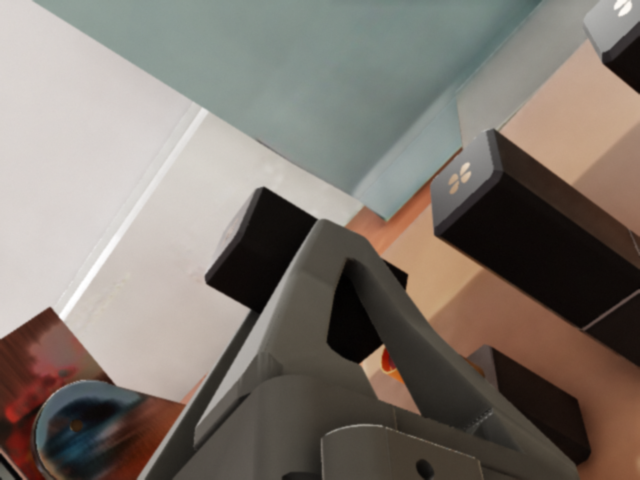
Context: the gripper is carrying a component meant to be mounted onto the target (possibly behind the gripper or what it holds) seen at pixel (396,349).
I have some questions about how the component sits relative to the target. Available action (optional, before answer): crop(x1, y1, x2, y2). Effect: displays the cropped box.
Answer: crop(240, 130, 540, 430)
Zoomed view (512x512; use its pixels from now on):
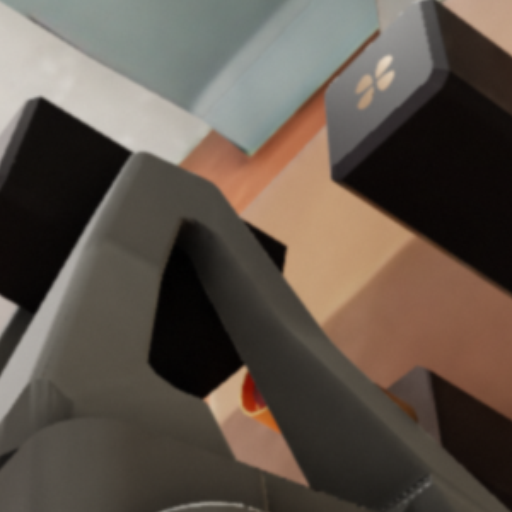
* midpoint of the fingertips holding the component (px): [131, 219]
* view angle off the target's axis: 62 degrees
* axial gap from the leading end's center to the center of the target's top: 8.0 mm

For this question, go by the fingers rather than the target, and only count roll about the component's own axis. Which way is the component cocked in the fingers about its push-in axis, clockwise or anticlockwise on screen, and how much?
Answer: clockwise, 7°

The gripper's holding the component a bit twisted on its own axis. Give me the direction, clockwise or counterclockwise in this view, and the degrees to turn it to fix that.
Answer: Counterclockwise, 7°
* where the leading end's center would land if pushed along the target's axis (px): [281, 348]
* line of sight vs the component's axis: 70 degrees
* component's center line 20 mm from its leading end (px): [125, 257]
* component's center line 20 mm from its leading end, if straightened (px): [129, 259]
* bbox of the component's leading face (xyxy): [189, 238, 288, 410]
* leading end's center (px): [239, 324]

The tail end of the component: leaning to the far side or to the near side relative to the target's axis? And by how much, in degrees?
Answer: far side, 5 degrees

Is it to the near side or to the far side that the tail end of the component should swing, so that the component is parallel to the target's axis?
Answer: near side
